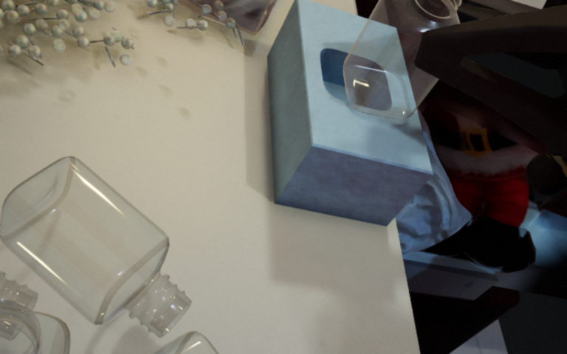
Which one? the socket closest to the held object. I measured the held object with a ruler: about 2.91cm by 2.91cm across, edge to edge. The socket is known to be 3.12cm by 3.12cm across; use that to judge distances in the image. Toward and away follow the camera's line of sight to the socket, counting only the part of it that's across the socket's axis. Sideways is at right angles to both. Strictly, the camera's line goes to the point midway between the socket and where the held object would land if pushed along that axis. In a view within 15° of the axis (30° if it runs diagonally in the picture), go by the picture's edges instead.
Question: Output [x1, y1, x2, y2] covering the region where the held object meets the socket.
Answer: [270, 0, 480, 210]
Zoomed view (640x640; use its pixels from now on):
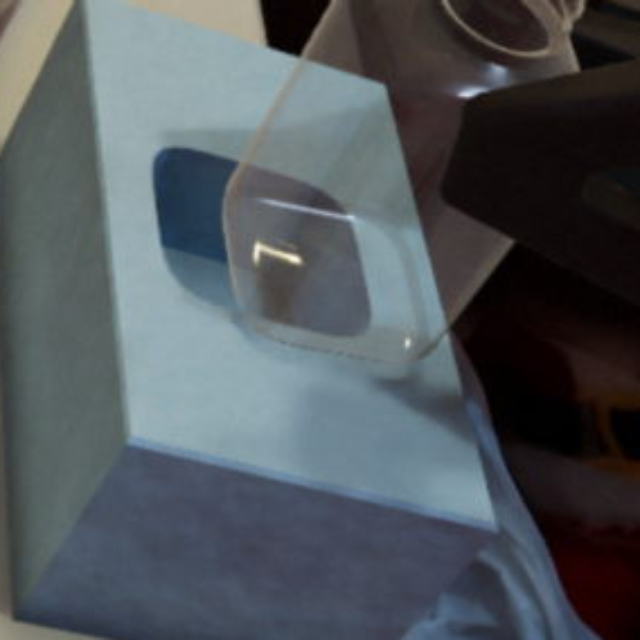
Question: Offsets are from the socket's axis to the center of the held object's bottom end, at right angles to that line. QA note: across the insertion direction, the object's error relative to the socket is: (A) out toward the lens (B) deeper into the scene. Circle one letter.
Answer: A
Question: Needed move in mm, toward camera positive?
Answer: -2 mm
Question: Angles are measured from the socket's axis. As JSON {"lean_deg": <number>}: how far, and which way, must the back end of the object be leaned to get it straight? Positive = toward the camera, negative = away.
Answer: {"lean_deg": -5}
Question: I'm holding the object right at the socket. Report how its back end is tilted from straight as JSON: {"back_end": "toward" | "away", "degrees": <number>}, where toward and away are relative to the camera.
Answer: {"back_end": "toward", "degrees": 5}
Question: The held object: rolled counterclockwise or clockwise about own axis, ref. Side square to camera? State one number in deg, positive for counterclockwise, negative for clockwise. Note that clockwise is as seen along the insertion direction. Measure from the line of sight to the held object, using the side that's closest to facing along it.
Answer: 32
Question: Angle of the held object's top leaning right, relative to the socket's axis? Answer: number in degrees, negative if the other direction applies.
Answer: -1
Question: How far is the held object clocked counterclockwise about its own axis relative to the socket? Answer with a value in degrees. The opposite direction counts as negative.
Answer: 2
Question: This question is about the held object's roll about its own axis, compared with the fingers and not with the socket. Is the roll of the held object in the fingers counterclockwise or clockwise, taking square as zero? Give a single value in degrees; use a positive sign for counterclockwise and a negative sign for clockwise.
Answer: 3
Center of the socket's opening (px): x=261, y=240
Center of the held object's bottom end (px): x=319, y=281
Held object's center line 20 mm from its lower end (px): x=388, y=176
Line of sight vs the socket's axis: 56°
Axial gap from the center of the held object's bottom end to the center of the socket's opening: 1 mm
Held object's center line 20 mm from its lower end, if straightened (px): x=395, y=171
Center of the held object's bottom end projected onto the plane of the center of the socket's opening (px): x=314, y=288
